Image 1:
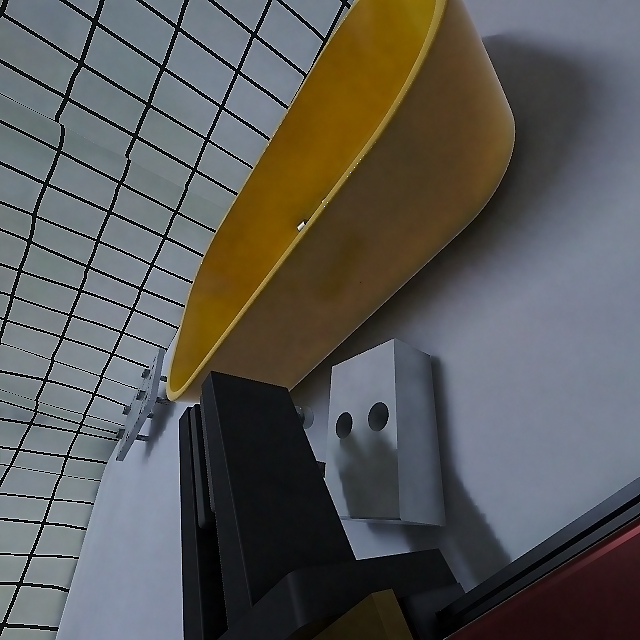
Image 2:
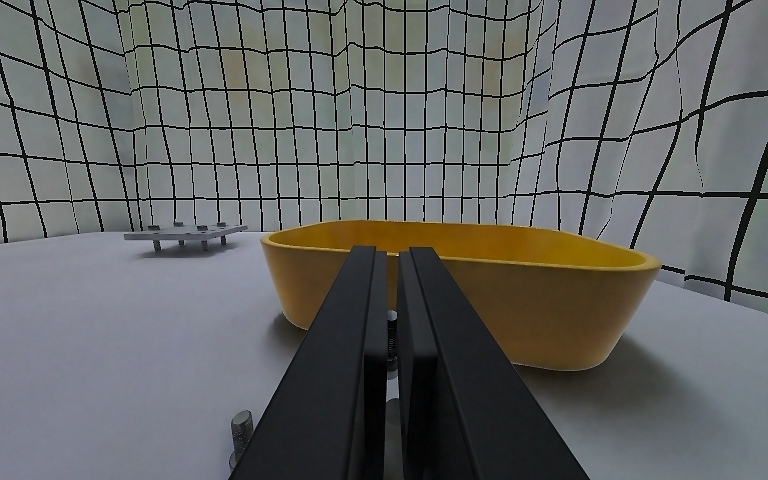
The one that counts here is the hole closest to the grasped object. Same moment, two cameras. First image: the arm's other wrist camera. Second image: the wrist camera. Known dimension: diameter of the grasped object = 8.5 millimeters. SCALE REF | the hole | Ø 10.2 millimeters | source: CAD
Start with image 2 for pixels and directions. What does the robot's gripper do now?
Tilt the grasped object's back end 20 degrees away from the camera, pivoting on its leading end. Move the grasped object 3 mm right and 2 mm towards the camera. Then slide it straight in.
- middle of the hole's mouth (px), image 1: (343, 425)
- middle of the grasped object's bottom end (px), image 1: (306, 417)
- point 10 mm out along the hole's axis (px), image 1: (323, 419)
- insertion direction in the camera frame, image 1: [0.80, 0.37, 0.48]
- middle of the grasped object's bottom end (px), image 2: (388, 367)
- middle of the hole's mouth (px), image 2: (397, 411)
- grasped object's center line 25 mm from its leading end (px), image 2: (391, 317)
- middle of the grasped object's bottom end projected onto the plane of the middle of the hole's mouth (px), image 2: (387, 405)
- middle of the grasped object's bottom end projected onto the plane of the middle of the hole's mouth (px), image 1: (337, 426)
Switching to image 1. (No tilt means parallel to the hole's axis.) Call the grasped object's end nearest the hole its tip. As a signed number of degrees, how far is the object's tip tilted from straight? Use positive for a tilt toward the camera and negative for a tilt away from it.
-15°
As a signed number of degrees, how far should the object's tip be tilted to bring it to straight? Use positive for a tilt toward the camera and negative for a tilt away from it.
+15°
